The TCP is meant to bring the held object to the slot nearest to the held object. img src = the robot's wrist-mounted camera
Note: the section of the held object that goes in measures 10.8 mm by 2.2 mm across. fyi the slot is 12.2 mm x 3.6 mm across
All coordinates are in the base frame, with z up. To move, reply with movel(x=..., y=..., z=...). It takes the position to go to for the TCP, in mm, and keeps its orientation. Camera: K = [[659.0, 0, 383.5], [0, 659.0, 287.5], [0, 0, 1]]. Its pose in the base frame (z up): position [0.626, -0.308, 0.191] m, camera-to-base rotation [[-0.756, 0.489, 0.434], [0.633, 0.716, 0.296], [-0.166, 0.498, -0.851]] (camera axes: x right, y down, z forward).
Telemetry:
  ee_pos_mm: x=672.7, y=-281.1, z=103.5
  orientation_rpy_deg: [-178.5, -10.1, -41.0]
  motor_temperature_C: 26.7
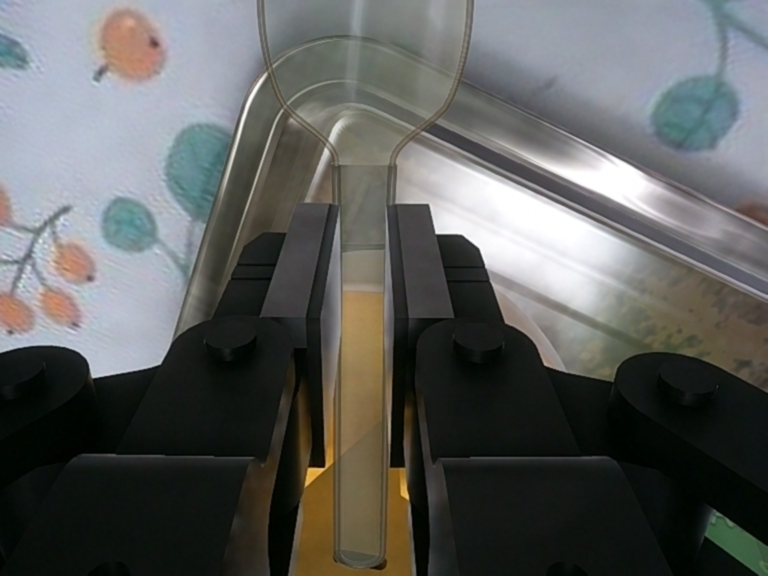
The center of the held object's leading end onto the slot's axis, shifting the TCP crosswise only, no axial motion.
movel(x=673.6, y=-281.9, z=96.7)
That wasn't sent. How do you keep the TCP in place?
movel(x=672.7, y=-281.1, z=103.5)
